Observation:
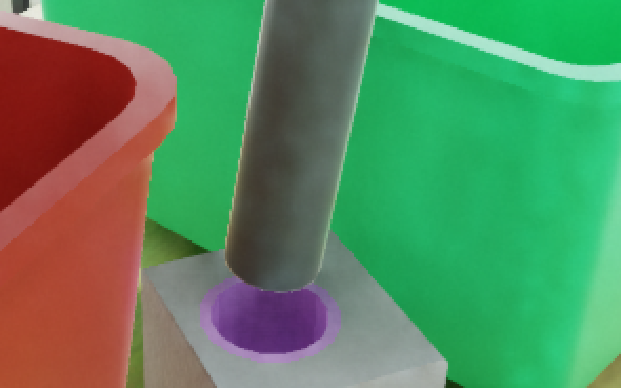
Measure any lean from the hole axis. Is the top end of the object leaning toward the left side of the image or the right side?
Right side
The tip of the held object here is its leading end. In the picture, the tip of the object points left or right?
left
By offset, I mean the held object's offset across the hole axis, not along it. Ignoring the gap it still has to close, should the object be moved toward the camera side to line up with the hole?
Yes
